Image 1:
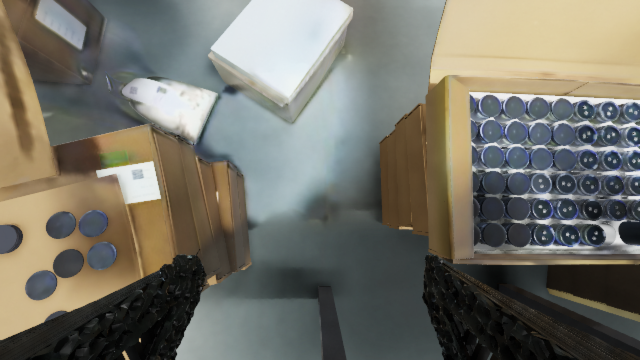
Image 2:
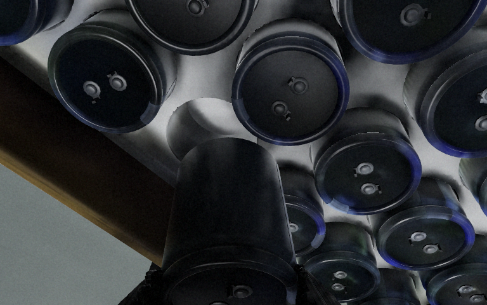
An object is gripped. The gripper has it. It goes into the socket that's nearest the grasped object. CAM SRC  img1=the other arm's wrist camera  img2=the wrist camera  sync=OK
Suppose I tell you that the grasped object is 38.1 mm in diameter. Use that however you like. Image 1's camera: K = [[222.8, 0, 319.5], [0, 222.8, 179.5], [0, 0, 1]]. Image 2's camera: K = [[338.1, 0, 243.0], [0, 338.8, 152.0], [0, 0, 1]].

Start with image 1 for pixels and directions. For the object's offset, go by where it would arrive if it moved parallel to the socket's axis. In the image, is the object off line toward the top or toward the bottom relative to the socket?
Toward the top
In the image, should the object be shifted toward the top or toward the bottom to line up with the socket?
Toward the bottom
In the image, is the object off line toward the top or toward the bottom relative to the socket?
Toward the top
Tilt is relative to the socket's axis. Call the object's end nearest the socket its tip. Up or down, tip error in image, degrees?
Down 5.6°
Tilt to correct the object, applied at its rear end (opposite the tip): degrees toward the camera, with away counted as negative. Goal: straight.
6.2°
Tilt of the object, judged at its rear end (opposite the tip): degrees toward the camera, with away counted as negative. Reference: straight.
-6.2°
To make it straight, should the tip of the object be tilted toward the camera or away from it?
The tip should be tilted 6.2° away from the camera.
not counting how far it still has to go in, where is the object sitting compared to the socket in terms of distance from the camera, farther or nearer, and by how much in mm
farther, 7.9 mm
